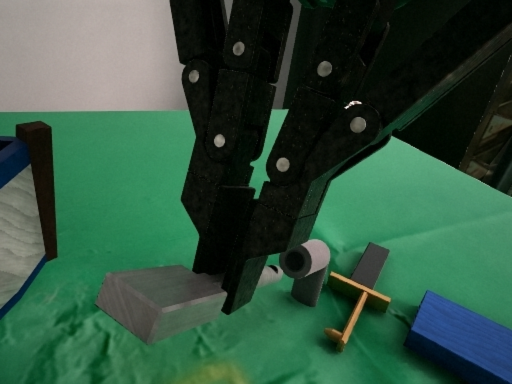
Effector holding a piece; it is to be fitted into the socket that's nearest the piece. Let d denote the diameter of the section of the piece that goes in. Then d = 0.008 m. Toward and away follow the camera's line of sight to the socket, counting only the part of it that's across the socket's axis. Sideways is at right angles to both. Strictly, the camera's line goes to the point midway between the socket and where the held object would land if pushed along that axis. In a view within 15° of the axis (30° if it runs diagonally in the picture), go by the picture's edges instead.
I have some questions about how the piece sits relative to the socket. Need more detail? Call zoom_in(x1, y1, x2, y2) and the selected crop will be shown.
zoom_in(240, 220, 340, 320)
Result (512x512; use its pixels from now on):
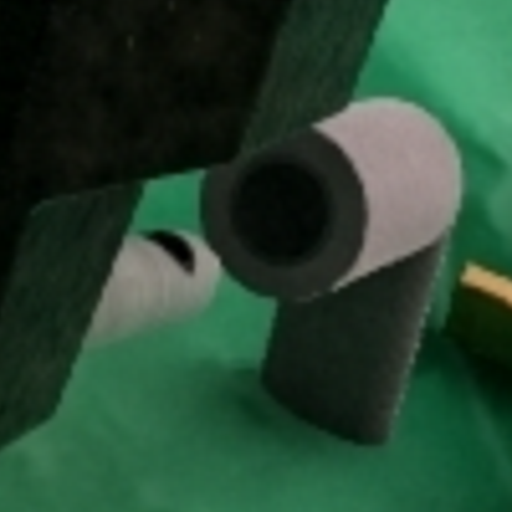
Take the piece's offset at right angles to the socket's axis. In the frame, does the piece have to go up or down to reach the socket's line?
It has to go up in the frame.
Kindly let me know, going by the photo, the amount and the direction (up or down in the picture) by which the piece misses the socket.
Down, 2.8 mm
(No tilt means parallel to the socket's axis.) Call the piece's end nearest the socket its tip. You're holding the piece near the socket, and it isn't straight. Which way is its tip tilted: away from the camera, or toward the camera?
away
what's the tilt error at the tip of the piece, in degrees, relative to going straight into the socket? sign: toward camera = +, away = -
-2.4°
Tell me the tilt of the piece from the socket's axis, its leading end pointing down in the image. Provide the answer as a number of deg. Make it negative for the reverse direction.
2.6
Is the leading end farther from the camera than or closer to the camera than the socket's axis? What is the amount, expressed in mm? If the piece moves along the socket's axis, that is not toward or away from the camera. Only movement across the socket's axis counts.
3.0 mm farther
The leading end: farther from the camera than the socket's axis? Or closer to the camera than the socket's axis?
Farther
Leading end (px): (205, 267)
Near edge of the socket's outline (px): (324, 195)
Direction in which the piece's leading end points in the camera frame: [0.42, 0.11, 0.90]
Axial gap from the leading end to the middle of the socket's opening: 15.2 mm
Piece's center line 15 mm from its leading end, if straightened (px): (138, 292)
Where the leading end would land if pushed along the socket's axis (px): (264, 246)
